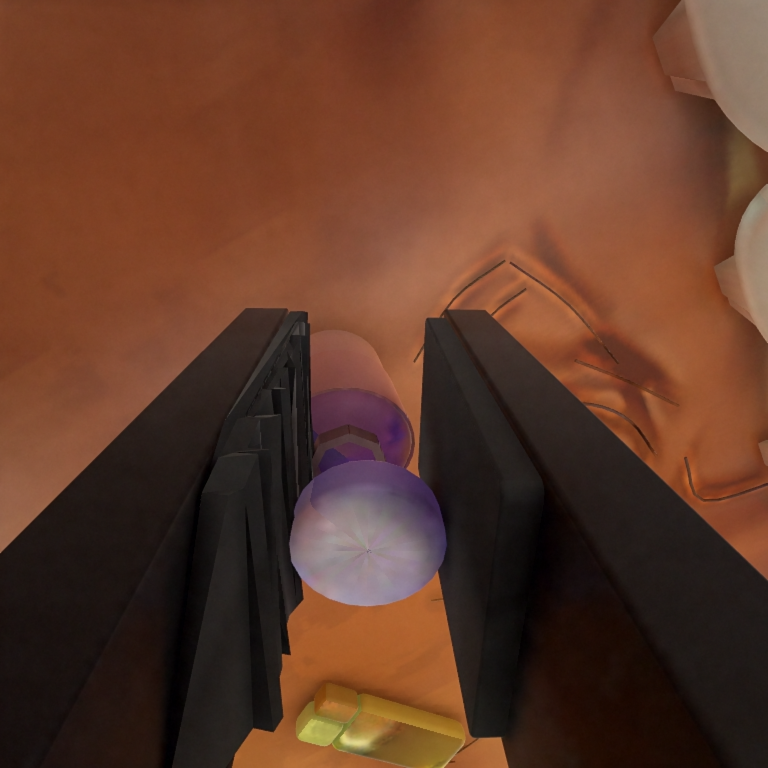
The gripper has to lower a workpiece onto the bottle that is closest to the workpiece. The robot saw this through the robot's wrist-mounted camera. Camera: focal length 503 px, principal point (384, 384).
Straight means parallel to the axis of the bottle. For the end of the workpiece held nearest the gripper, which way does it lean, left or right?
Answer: left
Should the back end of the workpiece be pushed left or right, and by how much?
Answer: Right, 5°
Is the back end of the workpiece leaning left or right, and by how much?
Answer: Left, 5°
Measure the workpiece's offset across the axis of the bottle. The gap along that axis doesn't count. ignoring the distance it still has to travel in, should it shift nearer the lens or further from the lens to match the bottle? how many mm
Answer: further from the lens, 5 mm
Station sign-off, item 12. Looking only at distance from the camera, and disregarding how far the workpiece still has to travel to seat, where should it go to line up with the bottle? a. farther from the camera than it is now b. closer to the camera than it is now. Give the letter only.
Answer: a
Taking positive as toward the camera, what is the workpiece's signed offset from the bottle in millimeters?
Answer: +5 mm
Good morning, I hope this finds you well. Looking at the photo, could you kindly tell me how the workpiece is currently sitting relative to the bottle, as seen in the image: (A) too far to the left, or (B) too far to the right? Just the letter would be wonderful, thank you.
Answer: B
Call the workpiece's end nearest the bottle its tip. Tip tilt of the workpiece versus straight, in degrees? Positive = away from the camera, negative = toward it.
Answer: +4°
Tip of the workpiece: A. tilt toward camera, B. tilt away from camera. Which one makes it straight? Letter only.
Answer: A
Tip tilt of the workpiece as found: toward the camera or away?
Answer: As found, the tip is tilted 4° away from the camera.
